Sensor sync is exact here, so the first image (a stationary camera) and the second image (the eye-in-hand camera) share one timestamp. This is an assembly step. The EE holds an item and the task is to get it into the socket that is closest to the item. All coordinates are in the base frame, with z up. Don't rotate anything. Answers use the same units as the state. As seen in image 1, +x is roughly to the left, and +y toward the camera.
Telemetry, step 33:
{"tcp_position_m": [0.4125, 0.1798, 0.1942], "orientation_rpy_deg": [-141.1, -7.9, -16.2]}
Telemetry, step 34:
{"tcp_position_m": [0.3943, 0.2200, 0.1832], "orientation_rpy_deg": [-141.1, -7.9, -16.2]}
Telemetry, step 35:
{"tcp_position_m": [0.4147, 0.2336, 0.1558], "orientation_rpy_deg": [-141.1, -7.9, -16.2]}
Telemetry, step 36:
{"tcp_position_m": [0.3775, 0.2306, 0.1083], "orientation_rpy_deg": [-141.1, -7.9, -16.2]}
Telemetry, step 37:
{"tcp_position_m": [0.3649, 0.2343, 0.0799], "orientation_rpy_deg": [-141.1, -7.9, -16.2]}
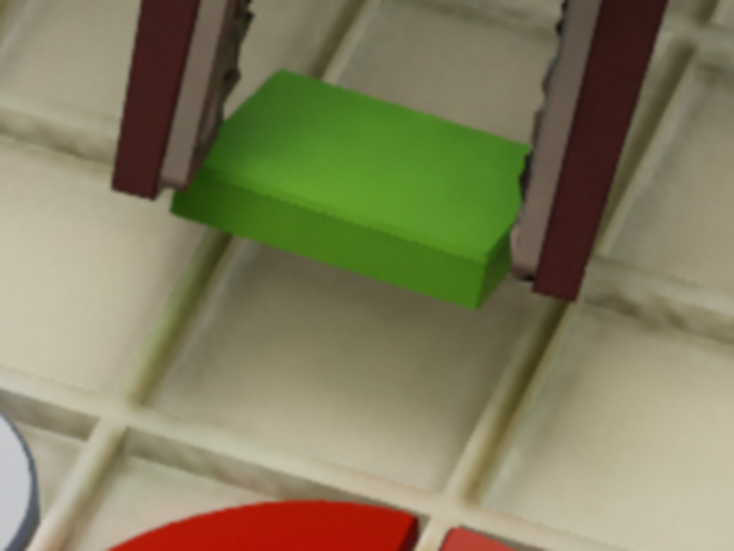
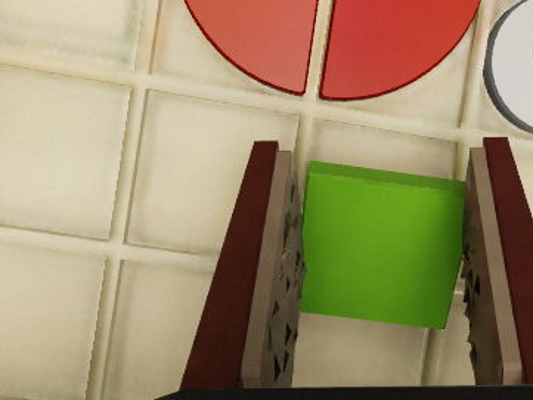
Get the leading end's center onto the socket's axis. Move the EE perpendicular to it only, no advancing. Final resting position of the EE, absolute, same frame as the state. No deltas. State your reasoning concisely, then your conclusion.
Now at [0.3649, 0.2343, 0.0799]
Move by [0.0019, 0.0052, 0.0000]
x: 0.3649 + 0.0019 = 0.3668
y: 0.2343 + 0.0052 = 0.2395
z: 0.0799 + 0.0000 = 0.0799
So: [0.3668, 0.2395, 0.0799]
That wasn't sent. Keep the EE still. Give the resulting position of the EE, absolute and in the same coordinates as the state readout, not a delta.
[0.3649, 0.2343, 0.0799]
